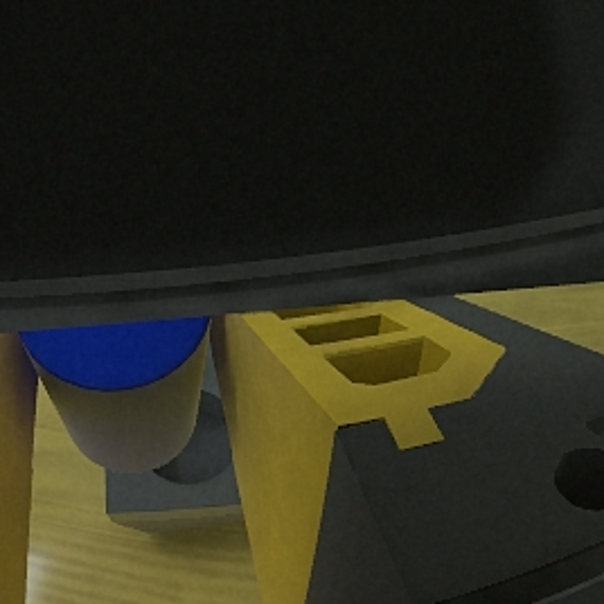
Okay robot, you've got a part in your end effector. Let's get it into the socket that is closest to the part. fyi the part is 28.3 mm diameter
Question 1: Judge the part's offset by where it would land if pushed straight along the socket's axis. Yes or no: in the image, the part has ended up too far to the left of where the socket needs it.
Yes
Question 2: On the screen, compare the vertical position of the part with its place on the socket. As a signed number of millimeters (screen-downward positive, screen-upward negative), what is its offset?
+9.8 mm
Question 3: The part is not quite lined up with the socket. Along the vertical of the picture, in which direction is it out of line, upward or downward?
Downward
